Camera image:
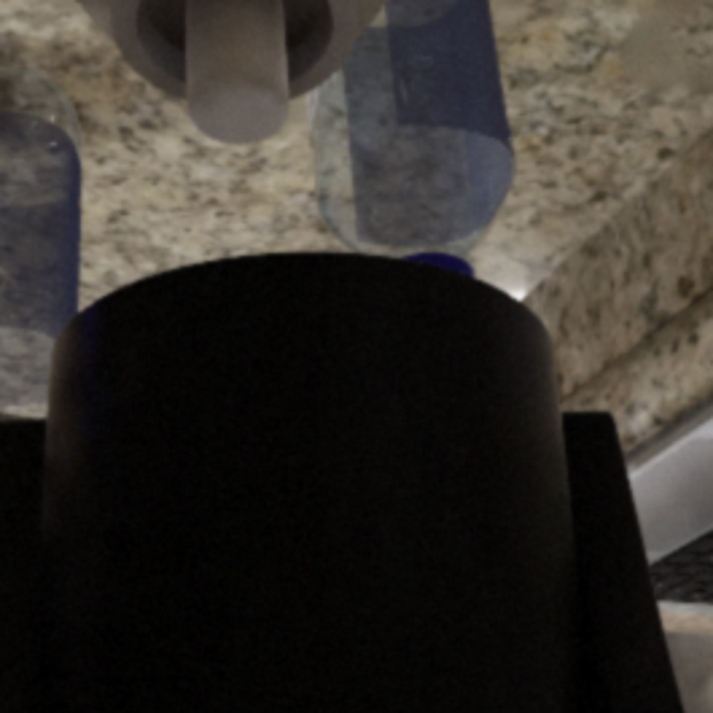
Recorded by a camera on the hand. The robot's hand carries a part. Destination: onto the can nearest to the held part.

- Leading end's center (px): [306, 375]
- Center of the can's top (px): [239, 117]
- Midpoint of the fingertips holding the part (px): [305, 448]
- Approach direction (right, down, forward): [-0.09, -0.90, 0.43]
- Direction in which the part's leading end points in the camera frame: [-0.05, -0.93, 0.37]
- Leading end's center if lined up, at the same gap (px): [251, 391]
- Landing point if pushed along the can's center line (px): [288, 98]
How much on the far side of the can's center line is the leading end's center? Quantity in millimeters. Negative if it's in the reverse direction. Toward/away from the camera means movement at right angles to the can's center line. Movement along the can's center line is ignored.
-3.1
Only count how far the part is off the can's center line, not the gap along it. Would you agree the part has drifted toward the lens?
Yes
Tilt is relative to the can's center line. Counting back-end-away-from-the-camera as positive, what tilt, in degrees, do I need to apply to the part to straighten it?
-4 degrees
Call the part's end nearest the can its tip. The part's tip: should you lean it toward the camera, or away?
away
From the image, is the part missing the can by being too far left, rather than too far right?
No
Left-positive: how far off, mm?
-5.8 mm
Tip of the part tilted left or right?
Right
